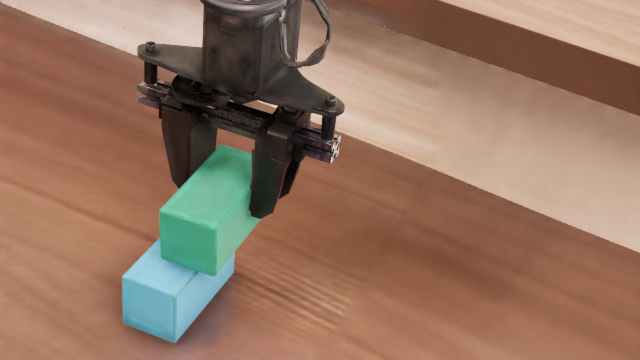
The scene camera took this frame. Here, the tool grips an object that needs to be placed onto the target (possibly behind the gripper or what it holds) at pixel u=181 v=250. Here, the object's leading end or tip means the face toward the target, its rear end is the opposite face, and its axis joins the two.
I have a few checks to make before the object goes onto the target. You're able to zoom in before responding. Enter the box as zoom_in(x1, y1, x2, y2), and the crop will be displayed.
zoom_in(80, 80, 350, 350)
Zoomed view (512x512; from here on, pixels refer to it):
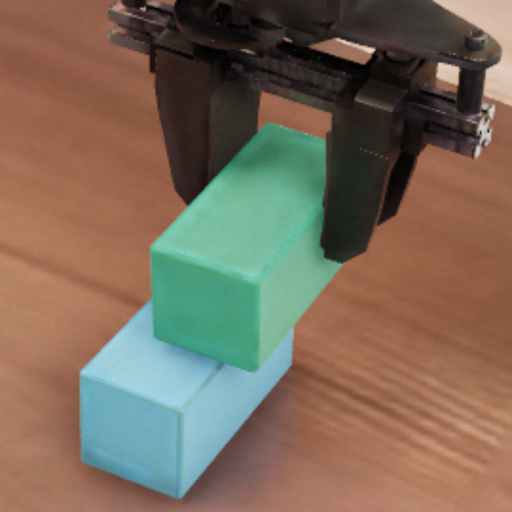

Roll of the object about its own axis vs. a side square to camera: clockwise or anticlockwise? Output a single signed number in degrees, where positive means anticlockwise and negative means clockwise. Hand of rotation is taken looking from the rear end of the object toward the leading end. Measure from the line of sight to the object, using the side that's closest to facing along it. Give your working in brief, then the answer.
Across its leading end, its midline runs from (210, 271) to (312, 305)
Square to the camera, that would run from (203, 287) to (318, 288)
So it's rolled about 27° clockwise
Answer: -27

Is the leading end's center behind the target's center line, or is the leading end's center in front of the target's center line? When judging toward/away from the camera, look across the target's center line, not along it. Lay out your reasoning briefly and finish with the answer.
Leading end at (261, 288), target at (191, 323)
Gap along the axis ≈ 3.0 mm
Pushed straight on, it lands at (260, 297)
Its miss has a component of 28.3 px away from the viewer
Scale that way ≈ 2.45 px/mm
Offset = 28.3 / 2.45 = 11.6 mm
Answer: Behind

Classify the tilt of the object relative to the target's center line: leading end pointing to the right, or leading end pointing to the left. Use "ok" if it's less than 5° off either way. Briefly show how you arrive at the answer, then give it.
Leading end at (261, 288)
20 mm back along its center line: (261, 225)
If it were straight, that would be at (264, 223)
The difference has a component of 2.5 px to the left
At about 4.07 px/mm, that's 2.5 / 4.07 = 0.6 mm
Its rear end leans asin(0.6 / 20) = 2° that way, so its leading end points to the right
Answer: ok

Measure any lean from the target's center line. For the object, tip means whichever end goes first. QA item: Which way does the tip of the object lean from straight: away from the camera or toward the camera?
The tip leans 2° away from the camera.

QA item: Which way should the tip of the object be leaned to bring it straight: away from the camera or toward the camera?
The tip should be leaned 2° toward the camera.

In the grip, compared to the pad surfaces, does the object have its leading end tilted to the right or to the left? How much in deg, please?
Right, 1°

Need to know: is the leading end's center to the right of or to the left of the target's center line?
Right

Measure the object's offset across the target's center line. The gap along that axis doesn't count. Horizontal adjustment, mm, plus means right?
-16.9 mm
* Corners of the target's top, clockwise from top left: (199, 244), (299, 278), (182, 412), (75, 372)
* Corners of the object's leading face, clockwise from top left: (266, 208), (365, 240), (255, 376), (150, 339)
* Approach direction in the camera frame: [-0.09, 0.82, 0.56]
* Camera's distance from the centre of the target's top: 53.6 cm
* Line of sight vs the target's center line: 52°
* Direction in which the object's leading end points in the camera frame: [-0.06, 0.81, 0.59]
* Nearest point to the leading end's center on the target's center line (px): (192, 314)
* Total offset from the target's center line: 20.5 mm
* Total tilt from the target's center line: 2°
